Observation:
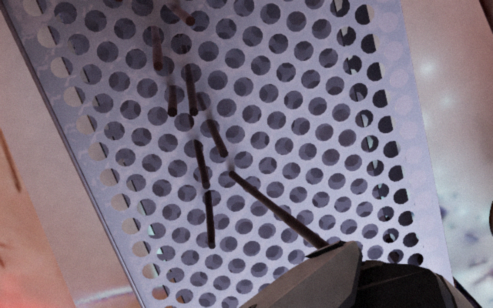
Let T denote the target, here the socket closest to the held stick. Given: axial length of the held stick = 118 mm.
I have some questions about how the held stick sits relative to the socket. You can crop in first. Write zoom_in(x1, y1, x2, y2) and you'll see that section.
zoom_in(180, 140, 280, 240)
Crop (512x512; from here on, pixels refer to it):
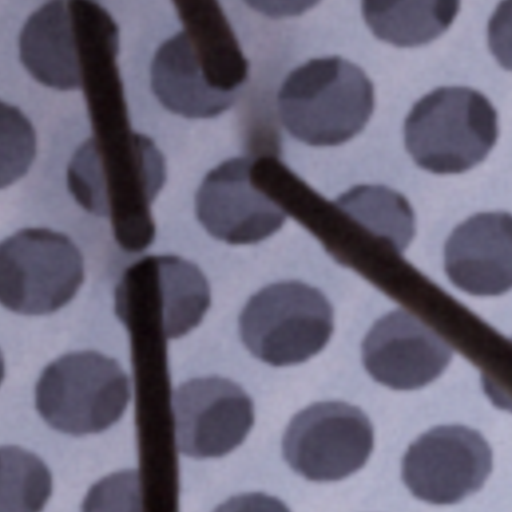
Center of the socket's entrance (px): (243, 201)
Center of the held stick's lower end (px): (267, 175)
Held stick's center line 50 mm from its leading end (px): (448, 317)
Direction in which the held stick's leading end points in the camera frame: [-0.26, -0.15, 0.95]
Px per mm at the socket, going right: 12.2
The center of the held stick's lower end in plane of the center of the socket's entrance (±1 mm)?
Yes
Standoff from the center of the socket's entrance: 1 mm
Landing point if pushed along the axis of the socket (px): (266, 171)
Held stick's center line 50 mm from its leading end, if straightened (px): (369, 467)
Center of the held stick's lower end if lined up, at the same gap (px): (245, 205)
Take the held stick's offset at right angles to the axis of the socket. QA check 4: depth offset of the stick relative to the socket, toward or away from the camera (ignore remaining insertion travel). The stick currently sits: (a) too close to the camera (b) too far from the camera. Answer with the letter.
a
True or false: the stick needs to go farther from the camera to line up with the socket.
True
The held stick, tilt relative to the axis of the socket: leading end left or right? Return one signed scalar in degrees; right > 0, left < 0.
-9
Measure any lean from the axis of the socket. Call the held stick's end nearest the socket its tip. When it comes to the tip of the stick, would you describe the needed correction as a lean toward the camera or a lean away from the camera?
Toward
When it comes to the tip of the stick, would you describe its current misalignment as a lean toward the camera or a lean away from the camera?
Away
